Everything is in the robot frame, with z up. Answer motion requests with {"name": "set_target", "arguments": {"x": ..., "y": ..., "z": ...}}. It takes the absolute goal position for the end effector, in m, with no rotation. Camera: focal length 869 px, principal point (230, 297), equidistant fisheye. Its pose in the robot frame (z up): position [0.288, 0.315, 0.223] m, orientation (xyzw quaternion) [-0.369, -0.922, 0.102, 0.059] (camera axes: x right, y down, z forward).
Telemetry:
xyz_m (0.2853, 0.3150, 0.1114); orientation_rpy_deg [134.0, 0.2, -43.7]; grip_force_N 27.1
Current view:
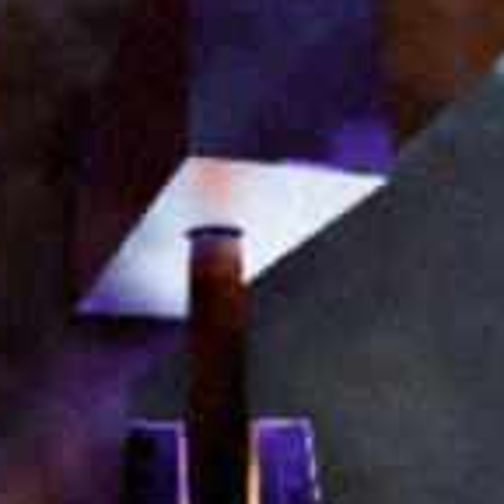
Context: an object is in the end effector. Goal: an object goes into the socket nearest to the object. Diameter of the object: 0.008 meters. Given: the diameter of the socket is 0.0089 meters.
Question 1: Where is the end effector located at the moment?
(0.2853, 0.3150, 0.1114)
